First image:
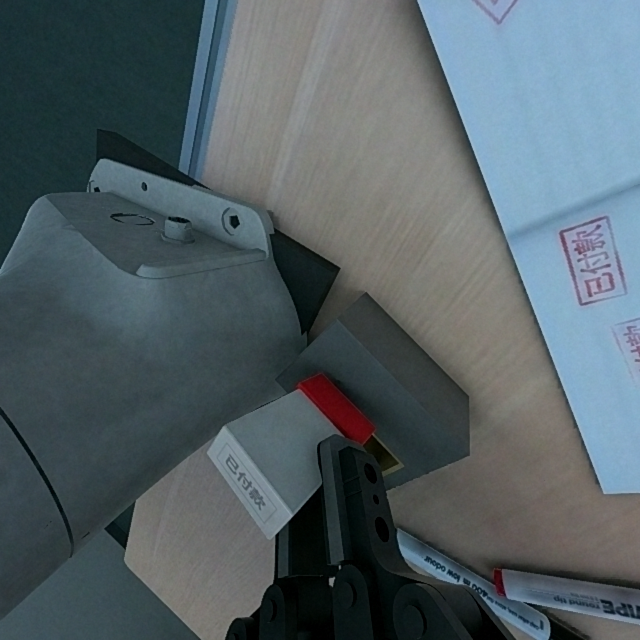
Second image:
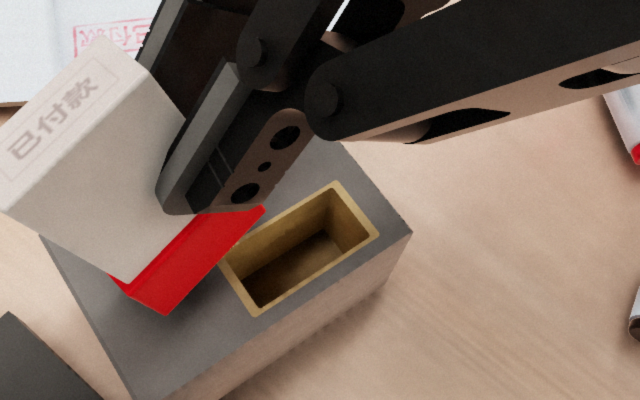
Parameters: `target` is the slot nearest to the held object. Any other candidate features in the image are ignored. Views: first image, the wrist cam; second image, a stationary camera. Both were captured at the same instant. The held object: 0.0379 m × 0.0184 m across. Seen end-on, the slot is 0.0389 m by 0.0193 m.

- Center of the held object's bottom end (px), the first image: (338, 411)
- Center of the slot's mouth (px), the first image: (361, 443)
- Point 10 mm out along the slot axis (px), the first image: (356, 456)
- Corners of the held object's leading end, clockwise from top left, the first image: (321, 372), (377, 428), (355, 451), (303, 396)
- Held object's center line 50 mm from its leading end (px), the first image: (276, 457)
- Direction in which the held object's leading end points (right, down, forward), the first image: [0.49, -0.07, 0.87]
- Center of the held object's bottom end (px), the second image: (195, 242)
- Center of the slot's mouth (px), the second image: (297, 245)
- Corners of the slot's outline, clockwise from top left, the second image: (221, 254), (332, 186), (371, 236), (259, 309)
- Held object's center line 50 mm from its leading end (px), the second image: (100, 158)
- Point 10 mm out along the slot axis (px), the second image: (299, 231)
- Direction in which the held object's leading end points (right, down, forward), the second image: [0.20, 0.39, 0.90]
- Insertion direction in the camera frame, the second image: [-0.08, 0.43, 0.90]
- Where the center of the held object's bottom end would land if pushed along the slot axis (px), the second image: (199, 255)
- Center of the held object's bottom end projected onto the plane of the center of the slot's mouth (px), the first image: (345, 399)
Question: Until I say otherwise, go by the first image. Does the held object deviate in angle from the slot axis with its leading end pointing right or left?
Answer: Right
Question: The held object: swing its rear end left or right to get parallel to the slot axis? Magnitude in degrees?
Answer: Right, 10.3°
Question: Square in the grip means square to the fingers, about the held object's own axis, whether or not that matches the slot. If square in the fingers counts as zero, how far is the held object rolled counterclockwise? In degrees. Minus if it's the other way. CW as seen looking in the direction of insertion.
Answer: +16.2
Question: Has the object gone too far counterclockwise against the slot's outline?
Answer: Yes
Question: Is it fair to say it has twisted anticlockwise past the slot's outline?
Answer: Yes
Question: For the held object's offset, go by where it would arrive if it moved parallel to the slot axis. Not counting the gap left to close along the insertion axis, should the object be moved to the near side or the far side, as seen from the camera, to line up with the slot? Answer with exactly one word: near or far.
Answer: far
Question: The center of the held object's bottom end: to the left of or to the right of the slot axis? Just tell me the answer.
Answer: Left
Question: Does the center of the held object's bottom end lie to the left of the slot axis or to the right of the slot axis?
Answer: Left
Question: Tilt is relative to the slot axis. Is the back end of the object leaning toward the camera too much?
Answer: Yes
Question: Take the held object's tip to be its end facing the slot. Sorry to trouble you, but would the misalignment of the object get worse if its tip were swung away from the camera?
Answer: Yes
